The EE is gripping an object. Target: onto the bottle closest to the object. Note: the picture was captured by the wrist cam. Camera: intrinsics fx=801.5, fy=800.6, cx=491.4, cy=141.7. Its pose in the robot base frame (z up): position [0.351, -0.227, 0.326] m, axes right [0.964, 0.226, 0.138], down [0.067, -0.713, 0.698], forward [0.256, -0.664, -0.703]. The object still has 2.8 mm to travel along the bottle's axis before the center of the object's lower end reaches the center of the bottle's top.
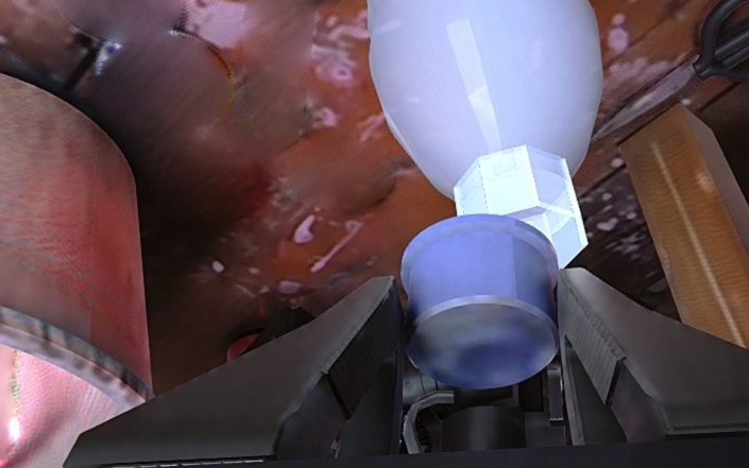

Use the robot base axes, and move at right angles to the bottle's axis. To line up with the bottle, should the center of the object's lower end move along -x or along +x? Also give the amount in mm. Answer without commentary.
9 mm +x

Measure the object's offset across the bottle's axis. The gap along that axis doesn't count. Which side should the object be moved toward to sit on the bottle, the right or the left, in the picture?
right

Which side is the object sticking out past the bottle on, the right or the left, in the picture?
left

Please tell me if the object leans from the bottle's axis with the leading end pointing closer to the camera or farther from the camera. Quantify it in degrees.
5° farther

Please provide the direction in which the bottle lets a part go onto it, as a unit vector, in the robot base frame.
[0.00, 0.00, -1.00]

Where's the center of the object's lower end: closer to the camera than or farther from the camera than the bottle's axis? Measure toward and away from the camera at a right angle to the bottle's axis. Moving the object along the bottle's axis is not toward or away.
Farther

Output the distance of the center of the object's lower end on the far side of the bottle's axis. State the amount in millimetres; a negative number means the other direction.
+1

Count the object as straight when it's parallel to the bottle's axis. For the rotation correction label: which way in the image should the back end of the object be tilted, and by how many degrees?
Right, 5°

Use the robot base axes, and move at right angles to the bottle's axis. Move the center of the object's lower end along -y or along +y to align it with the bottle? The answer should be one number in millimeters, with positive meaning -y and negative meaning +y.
-5

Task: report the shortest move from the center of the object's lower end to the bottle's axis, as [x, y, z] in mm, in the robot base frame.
[9.3, 5.0, 0.0]

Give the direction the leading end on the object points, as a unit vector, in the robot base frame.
[0.12, -0.04, -0.99]

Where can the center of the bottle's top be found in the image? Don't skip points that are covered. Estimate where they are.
(525, 244)

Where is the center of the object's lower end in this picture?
(479, 268)

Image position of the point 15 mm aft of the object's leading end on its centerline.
(481, 327)

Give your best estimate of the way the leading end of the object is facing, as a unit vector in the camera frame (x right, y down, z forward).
[-0.03, -0.65, 0.76]

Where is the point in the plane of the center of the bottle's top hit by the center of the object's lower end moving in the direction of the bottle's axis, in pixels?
(478, 257)
